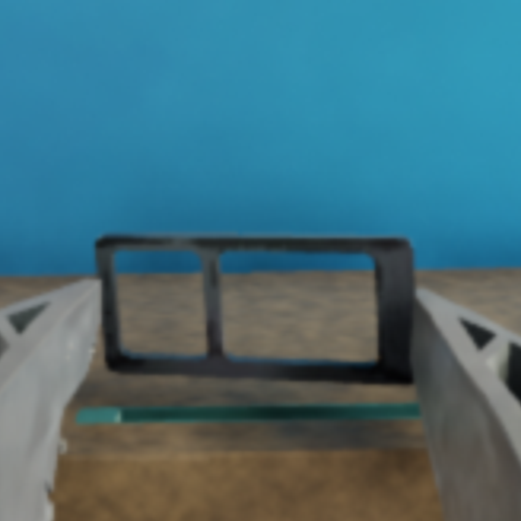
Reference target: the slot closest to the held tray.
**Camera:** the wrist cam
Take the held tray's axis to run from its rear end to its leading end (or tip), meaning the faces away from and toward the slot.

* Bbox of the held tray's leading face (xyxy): [105, 367, 417, 386]
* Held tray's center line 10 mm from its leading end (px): (258, 277)
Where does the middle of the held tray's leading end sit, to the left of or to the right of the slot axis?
Left
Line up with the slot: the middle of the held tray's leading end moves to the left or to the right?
Right
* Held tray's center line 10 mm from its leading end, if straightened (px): (258, 277)
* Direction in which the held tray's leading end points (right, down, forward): [0.01, 0.99, 0.12]
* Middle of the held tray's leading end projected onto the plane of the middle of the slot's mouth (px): (260, 415)
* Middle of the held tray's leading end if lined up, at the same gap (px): (281, 374)
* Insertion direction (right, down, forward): [0.02, 0.99, 0.14]
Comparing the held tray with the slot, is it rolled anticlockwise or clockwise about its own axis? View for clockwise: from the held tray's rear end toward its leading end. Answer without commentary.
Clockwise
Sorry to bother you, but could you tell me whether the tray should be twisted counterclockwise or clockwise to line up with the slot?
Counterclockwise
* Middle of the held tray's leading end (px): (259, 376)
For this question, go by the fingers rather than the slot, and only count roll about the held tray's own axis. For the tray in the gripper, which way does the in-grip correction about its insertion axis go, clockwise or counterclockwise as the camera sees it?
counterclockwise
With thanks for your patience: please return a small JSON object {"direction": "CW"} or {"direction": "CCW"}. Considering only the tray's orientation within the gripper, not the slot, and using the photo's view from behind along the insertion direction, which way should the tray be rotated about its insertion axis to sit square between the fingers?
{"direction": "CCW"}
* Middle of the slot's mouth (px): (282, 412)
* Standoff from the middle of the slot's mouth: 4 mm
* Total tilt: 1°
